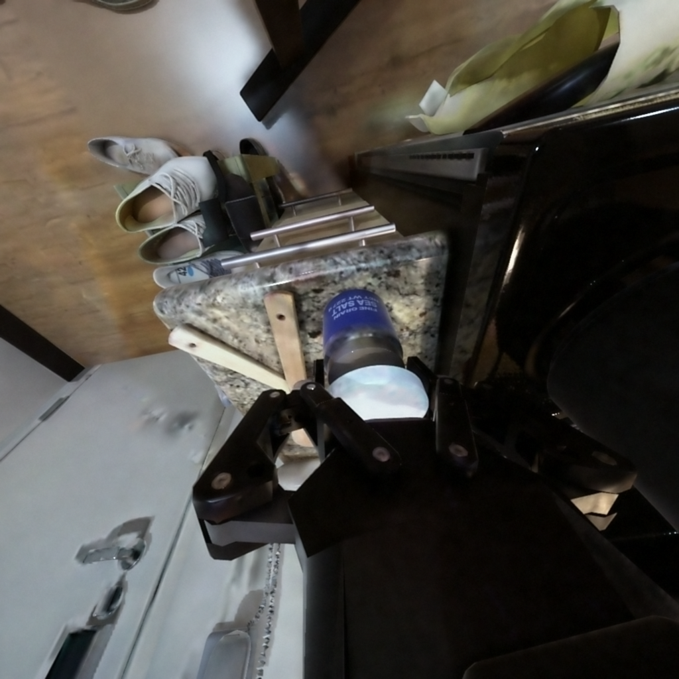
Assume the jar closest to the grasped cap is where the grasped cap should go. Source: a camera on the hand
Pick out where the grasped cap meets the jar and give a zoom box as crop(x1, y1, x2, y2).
crop(270, 280, 450, 460)
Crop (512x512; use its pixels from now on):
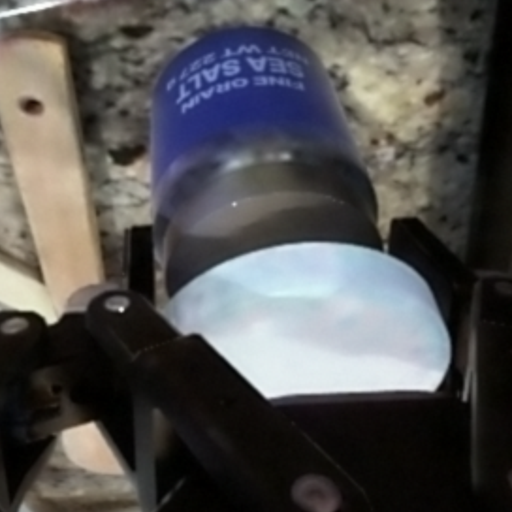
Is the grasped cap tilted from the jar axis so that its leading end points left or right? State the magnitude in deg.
0 degrees
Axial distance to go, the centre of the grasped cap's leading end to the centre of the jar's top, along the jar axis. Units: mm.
23 mm
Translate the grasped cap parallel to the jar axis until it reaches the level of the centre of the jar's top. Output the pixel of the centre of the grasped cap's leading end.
(274,266)
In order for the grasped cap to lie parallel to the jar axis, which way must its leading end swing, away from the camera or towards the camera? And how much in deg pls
1 degree away
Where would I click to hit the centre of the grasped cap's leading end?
(291,340)
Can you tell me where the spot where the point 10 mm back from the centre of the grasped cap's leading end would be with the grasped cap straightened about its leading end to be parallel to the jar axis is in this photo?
(299,378)
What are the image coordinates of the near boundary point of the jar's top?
(257,195)
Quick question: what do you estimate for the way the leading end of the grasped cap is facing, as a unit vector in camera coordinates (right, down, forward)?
[-0.07, -0.64, 0.76]
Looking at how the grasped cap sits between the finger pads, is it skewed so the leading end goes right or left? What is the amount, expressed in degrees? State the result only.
0 degrees
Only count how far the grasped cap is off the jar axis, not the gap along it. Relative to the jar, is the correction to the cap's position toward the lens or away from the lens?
Away from the lens
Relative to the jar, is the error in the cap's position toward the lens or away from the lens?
Toward the lens
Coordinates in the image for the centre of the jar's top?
(275,276)
